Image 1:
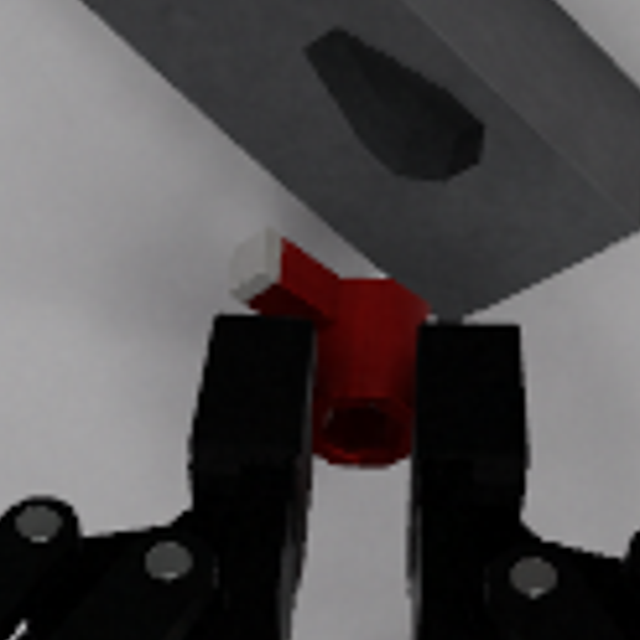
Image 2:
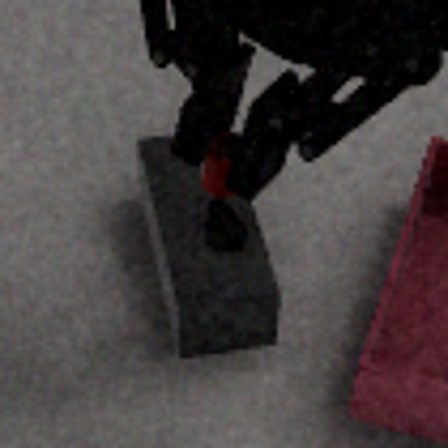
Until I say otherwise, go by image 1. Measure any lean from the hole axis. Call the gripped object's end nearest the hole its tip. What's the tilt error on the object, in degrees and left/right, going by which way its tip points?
10° left
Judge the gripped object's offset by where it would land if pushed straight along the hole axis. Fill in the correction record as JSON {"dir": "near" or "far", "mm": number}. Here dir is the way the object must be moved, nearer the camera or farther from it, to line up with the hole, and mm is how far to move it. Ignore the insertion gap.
{"dir": "near", "mm": 3.3}
